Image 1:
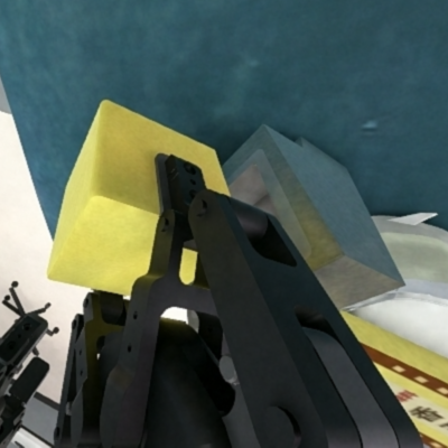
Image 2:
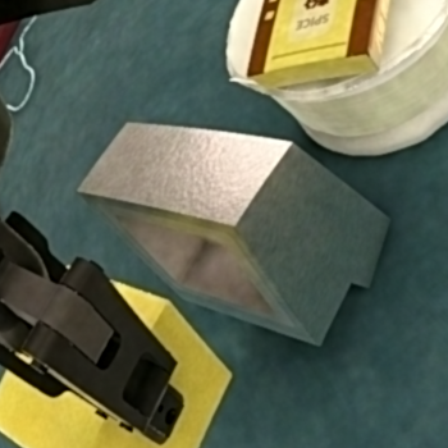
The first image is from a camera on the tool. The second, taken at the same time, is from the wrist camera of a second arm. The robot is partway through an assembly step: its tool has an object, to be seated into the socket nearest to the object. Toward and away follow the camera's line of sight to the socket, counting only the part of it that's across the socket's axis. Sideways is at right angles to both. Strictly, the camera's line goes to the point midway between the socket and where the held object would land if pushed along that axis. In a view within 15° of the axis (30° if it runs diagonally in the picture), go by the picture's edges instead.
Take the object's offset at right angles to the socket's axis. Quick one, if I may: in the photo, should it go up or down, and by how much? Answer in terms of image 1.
Up, 6.5 mm

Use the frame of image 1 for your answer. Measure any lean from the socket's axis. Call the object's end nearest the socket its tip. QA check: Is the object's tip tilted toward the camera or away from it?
The tip is tilted 4° away from the camera.

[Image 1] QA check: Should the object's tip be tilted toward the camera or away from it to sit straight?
The tip should be tilted 4° toward the camera.

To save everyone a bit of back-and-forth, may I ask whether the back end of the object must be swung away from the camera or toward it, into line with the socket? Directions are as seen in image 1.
Away

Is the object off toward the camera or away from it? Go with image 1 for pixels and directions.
toward

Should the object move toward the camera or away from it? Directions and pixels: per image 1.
away

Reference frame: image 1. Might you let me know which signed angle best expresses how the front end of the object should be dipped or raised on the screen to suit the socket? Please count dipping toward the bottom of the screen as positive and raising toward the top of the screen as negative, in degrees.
+3°

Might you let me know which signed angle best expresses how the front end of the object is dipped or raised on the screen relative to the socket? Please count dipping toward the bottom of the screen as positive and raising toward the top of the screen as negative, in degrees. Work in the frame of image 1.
-3°
